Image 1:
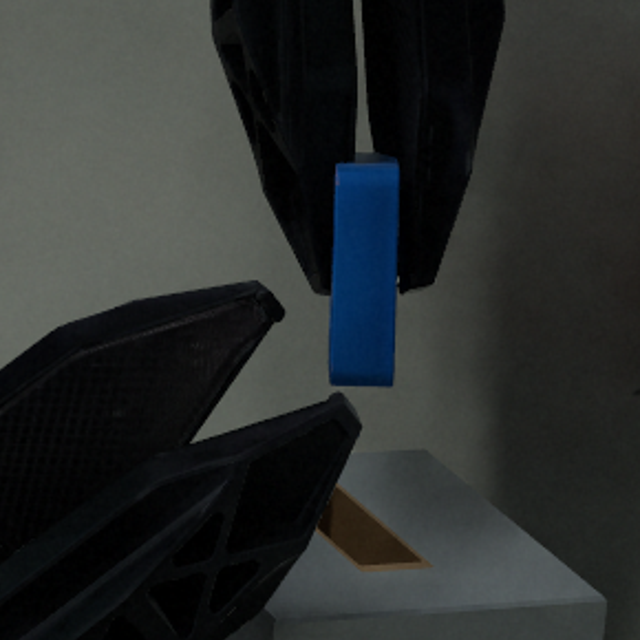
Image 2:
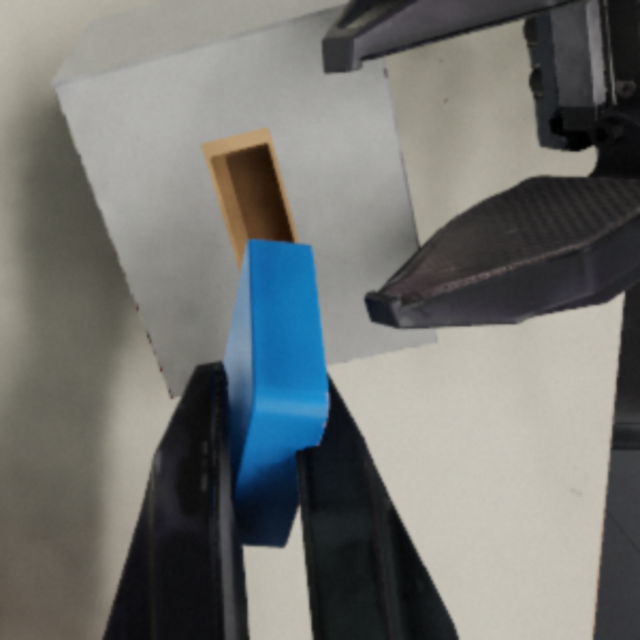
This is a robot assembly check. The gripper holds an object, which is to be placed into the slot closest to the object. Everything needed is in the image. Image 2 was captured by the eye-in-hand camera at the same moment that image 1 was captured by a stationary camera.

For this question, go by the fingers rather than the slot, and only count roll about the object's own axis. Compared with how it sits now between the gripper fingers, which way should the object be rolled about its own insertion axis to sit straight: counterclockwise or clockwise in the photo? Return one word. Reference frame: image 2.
counterclockwise
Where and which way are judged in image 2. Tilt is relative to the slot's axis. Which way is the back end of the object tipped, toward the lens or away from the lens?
Away from the lens
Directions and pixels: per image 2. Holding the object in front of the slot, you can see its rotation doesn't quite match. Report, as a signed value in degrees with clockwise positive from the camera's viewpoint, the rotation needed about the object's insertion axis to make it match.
-23 degrees
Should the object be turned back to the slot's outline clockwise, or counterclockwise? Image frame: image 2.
counterclockwise
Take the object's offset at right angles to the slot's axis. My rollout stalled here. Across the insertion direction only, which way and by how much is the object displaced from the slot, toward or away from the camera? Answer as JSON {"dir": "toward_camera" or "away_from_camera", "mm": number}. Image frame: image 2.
{"dir": "away_from_camera", "mm": 2.2}
